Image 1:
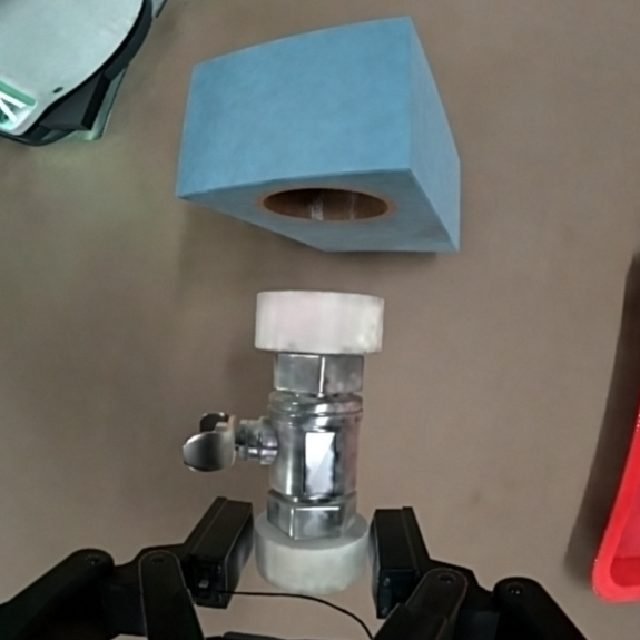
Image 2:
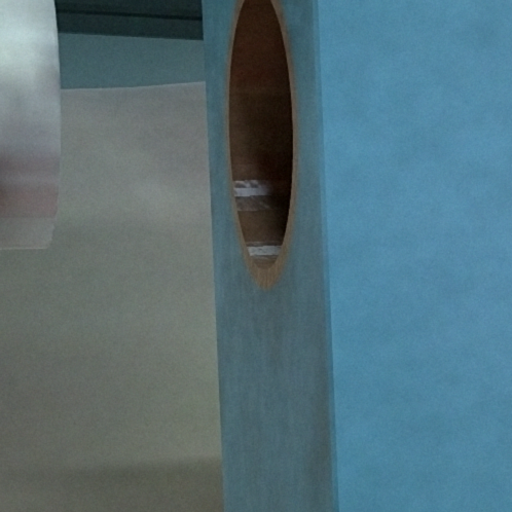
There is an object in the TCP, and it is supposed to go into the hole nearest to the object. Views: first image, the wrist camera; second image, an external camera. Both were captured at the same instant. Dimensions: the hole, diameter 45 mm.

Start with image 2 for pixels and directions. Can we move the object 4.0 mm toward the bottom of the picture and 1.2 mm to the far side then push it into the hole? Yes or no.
Yes. It's already straight, so go ahead.
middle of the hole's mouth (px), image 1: [325, 206]
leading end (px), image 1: [320, 296]
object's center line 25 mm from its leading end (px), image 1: [317, 368]
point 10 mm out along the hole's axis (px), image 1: [324, 232]
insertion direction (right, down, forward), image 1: [0.04, -0.99, -0.16]
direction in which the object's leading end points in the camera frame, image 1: [0.05, -0.99, -0.14]
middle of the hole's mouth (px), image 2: [258, 130]
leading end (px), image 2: [44, 106]
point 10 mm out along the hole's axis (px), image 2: [196, 130]
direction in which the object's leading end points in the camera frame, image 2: [0.93, -0.03, 0.37]
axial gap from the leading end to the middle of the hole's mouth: 33.2 mm
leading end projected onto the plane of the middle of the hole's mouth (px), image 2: [259, 104]
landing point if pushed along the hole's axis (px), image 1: [325, 203]

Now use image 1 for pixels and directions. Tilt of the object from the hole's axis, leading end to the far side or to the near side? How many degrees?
1 degree to the far side

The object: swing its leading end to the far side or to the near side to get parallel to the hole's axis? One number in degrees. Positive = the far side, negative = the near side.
-1
